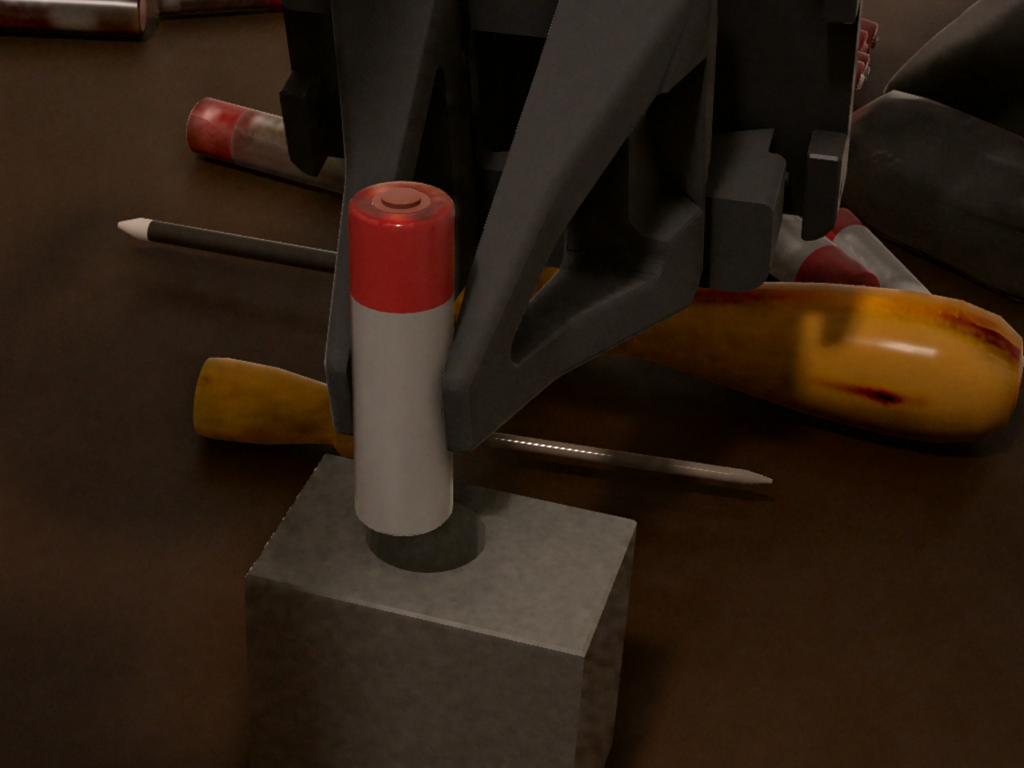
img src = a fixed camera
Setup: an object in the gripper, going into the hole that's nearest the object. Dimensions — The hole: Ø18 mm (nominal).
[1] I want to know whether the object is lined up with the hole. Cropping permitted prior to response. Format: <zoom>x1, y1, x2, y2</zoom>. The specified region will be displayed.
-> <zoom>220, 170, 750, 700</zoom>
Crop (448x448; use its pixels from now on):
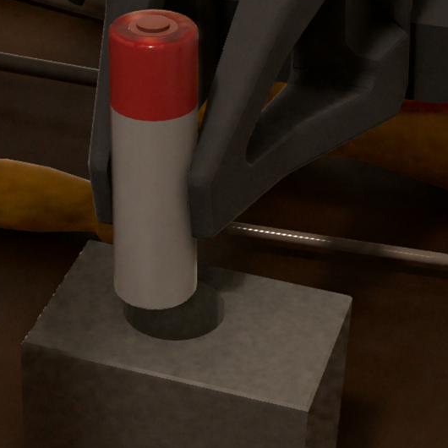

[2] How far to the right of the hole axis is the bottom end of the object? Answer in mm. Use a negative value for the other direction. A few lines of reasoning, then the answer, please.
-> Lower end at [155, 288], hole at [174, 307]
Gap along the axis ≈ 5.7 mm
Pushed straight in, it lands at [154, 314]
Its miss has a component of 19.4 px to the left
Scale that way ≈ 5.76 px/mm
Offset = 19.4 / 5.76 = 3.4 mm
=> -3.4

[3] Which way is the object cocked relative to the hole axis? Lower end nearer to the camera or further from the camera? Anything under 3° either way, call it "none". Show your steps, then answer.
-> Lower end at [155, 288]
50 mm back along its center line: [153, 21]
If it were straight, that would be at [162, 30]
The difference has a component of 9.5 px further from the camera
At about 3.06 px/mm, that's 9.5 / 3.06 = 3.1 mm
Its top leans asin(3.1 / 50) = 4° that way, so its lower end points nearer to the camera
=> nearer

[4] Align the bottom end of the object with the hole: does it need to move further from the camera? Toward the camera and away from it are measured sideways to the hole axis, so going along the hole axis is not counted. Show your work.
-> Lower end at [155, 288], hole at [174, 307]
Gap along the axis ≈ 5.7 mm
Pushed straight in, it lands at [154, 314]
Its miss has a component of 7.1 px nearer to the camera
Scale that way ≈ 3.57 px/mm
Offset = 7.1 / 3.57 = 2.0 mm
=> yes

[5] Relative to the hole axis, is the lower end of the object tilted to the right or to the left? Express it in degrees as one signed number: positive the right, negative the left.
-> 2

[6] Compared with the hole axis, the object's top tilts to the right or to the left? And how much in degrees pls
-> left, 2°

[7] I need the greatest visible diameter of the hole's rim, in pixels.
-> 104 px

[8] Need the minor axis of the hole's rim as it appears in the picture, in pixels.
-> 64 px

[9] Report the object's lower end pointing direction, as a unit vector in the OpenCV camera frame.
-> [-0.02, 0.87, 0.50]

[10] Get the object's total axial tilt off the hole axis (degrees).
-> 4°
